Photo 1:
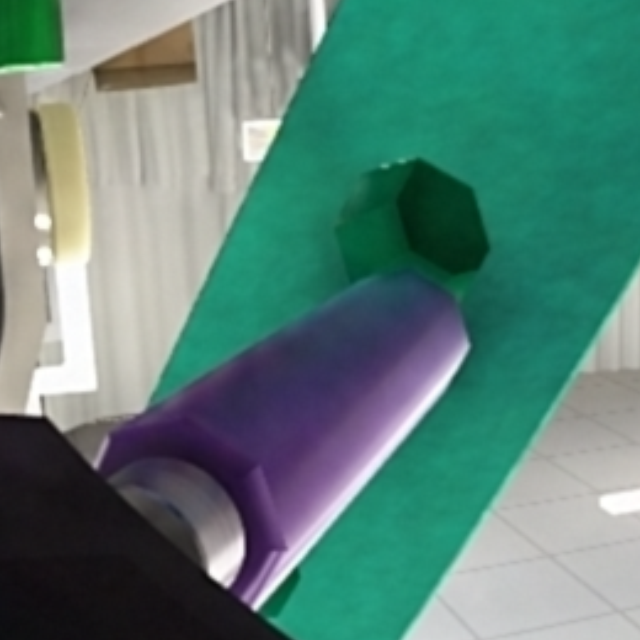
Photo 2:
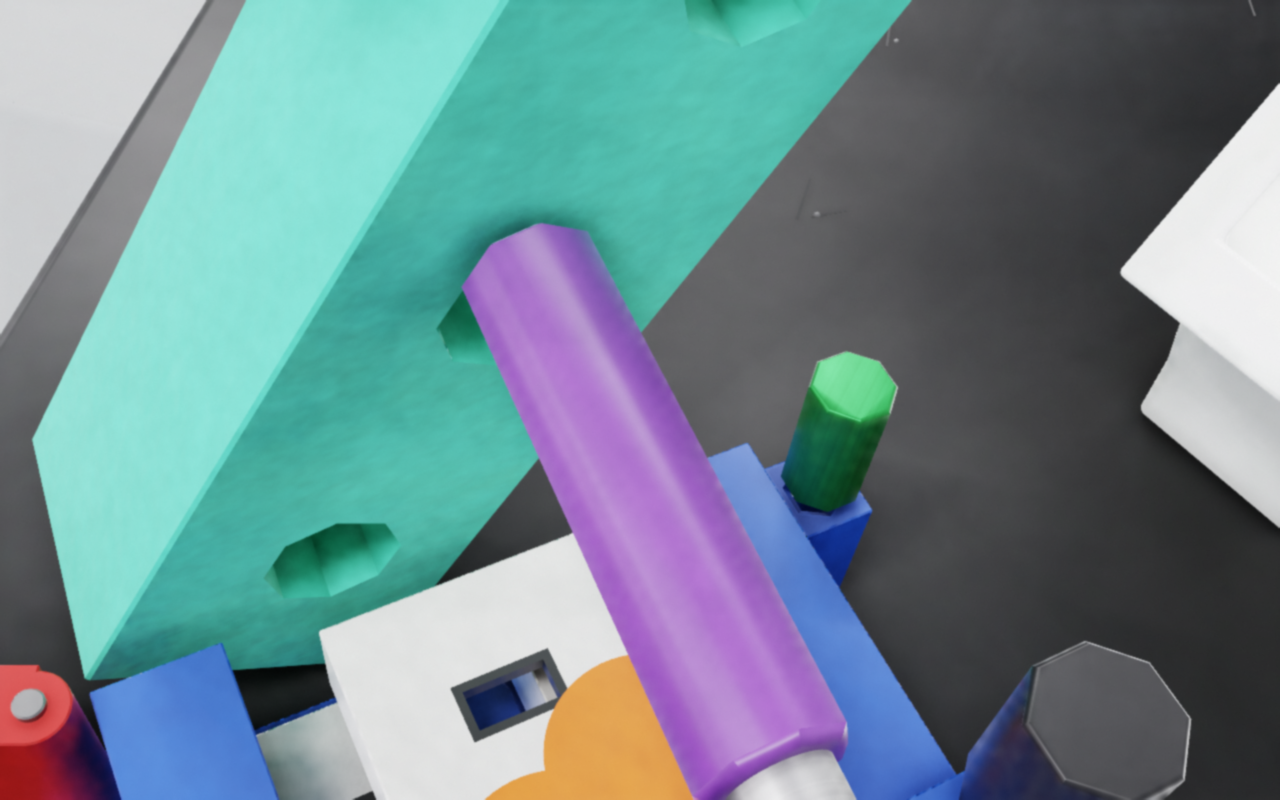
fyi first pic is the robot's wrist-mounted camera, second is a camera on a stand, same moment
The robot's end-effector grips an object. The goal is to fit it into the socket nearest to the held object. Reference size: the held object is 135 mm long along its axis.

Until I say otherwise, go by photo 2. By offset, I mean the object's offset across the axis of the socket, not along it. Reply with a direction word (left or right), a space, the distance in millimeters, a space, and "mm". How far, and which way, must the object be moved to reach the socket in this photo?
left 4.4 mm

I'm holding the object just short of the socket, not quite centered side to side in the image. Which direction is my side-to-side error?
Rightward.

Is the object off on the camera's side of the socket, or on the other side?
the camera's side
